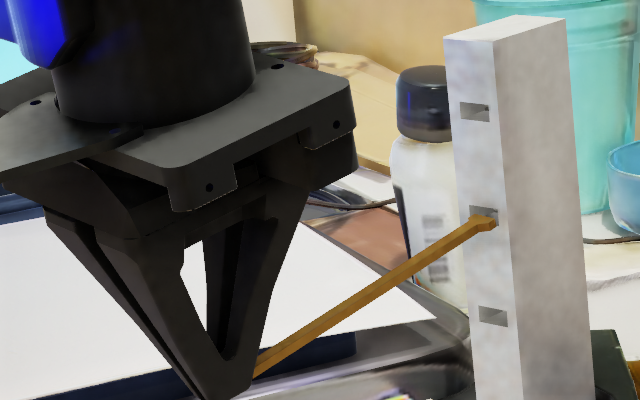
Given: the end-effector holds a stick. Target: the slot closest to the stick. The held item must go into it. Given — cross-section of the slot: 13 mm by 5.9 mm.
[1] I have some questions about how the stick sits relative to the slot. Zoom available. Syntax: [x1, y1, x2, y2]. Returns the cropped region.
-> [390, 140, 540, 290]
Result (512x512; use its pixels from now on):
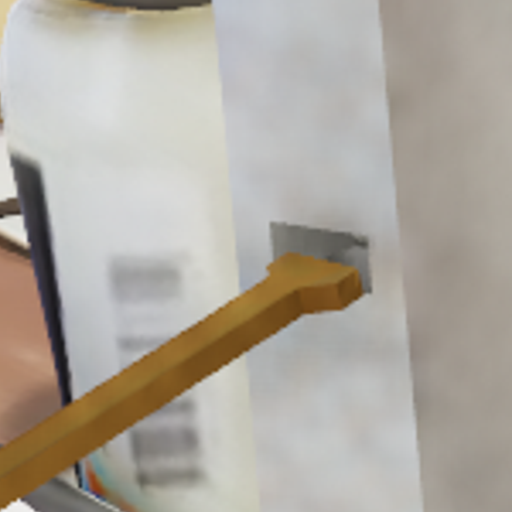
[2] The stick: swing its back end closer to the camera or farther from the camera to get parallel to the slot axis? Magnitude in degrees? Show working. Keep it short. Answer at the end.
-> If it were straight, the stick would be seen about 45° from end-on
It's seen about 56° from end-on
Its back end leans 56 - 45 = 11° farther from the camera, so its leading end points closer to the camera
Answer: Closer, 11 deg
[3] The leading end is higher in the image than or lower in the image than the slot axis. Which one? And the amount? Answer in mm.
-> Lower, 1.6 mm
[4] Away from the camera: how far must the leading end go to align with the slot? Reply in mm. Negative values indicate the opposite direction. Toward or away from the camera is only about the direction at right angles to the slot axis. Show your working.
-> Leading end at (326, 273), slot at (320, 257)
Gap along the axis ≈ 3.1 mm
Pushed straight in, it lands at (347, 264)
Its miss has a component of 22.8 px closer to the camera
Scale that way ≈ 7.26 px/mm
Offset = 22.8 / 7.26 = 3.1 mm
Answer: 3.1
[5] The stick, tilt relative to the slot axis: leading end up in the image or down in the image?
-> Up
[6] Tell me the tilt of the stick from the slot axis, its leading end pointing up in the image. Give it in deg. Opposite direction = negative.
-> 10
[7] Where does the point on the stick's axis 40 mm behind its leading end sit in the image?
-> (29, 465)
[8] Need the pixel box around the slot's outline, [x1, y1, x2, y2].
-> [268, 220, 373, 294]
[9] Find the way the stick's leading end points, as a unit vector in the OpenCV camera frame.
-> [0.74, -0.45, 0.51]
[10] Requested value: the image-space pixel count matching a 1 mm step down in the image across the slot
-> 10.3
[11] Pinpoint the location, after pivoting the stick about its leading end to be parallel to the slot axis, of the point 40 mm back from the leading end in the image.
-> (42, 384)
